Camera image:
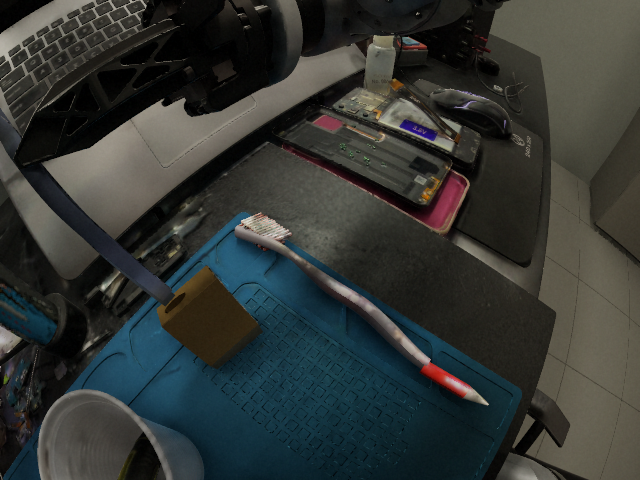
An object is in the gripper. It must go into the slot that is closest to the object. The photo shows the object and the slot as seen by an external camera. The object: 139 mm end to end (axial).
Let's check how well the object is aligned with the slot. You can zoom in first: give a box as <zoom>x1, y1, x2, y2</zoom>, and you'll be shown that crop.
<zoom>100, 240, 200, 340</zoom>
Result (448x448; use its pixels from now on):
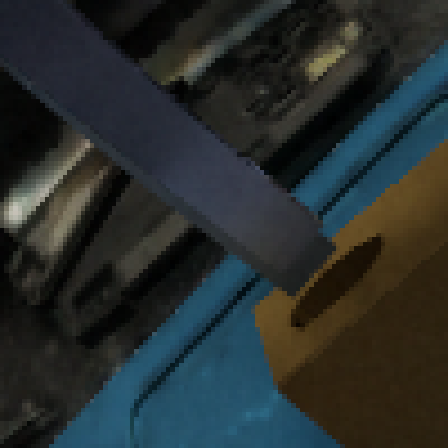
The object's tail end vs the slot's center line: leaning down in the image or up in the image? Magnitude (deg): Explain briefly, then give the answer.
Leading end at [314, 270]
30 mm back along its center line: [112, 101]
If it were straight, that would be at [129, 75]
The difference has a component of 30.0 px down in the image
At about 9.86 px/mm, that's 30.0 / 9.86 = 3.0 mm
Its tail end leans asin(3.0 / 30) = 6° that way, so its leading end points up in the image
So: Down, 6°
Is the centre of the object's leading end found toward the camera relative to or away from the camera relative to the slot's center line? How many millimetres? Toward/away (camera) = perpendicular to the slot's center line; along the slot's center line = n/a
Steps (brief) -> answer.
Leading end at [314, 270], slot at [336, 281]
Gap along the axis ≈ 1.5 mm
Pushed straight in, it lands at [323, 279]
Its miss has a component of 11.2 px away from the camera
Scale that way ≈ 4.28 px/mm
Offset = 11.2 / 4.28 = 2.6 mm
So: Away, 2.6 mm
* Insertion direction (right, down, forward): [0.38, 0.72, 0.58]
